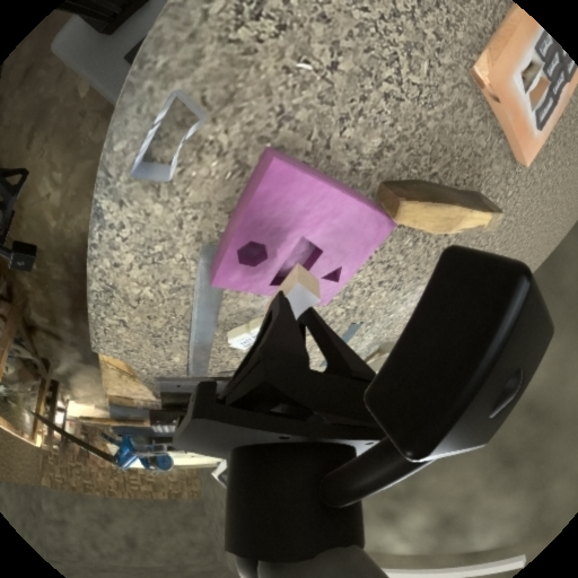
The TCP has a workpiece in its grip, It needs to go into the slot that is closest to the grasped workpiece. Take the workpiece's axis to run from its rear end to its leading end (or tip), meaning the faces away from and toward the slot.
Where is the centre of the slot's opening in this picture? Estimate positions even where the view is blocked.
(297, 266)

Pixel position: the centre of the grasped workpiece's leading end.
(292, 291)

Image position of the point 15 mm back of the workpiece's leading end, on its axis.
(292, 307)

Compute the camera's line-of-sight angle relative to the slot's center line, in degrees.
47°

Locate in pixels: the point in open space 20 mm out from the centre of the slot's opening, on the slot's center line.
(305, 285)

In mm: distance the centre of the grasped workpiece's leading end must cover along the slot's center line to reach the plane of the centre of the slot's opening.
22.3 mm

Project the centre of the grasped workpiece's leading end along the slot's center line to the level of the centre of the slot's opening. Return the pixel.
(285, 269)

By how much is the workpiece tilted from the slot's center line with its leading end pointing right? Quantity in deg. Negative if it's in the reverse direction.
14

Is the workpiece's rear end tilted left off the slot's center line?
yes

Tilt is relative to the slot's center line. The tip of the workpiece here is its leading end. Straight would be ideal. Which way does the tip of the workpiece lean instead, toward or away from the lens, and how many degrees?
Away from the lens, 8°

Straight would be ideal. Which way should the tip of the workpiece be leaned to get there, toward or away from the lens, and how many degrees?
Toward the lens, 8°

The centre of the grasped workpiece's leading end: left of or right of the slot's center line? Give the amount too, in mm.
left, 9.7 mm

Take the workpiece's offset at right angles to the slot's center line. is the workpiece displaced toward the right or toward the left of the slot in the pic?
toward the left
